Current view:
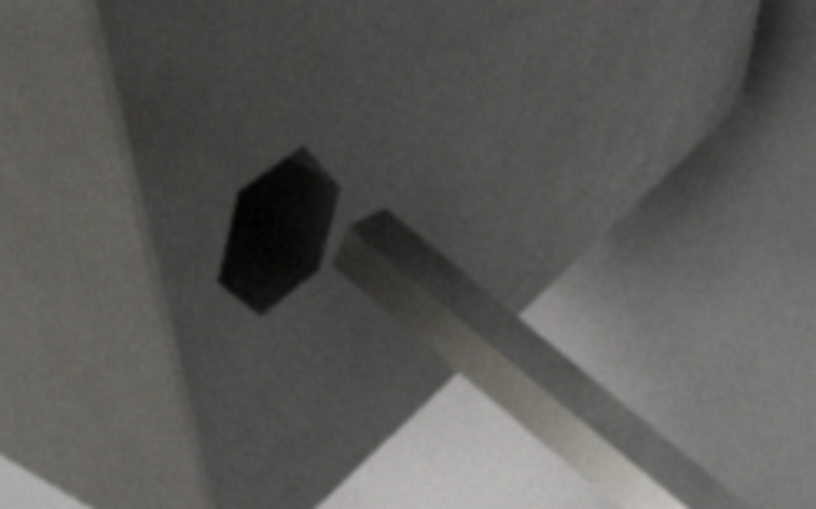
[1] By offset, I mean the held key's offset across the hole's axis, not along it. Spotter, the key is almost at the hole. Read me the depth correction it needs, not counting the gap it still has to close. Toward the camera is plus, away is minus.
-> -1.9 mm
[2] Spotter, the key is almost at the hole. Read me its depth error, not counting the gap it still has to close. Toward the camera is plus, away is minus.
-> +1.9 mm
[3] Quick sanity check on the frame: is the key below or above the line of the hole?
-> Above
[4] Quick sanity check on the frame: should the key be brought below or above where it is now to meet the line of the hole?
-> Below
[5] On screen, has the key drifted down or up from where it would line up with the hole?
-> Up
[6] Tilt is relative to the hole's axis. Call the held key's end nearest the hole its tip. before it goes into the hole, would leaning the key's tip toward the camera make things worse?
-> no
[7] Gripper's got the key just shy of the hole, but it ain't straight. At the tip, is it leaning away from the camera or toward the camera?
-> Away
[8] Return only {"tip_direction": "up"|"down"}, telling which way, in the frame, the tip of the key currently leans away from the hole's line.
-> {"tip_direction": "up"}
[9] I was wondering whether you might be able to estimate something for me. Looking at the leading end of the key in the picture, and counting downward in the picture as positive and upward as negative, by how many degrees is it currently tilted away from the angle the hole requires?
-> -9°
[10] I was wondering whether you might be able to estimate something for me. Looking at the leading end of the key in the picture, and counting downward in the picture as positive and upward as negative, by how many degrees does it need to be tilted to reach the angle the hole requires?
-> +9°
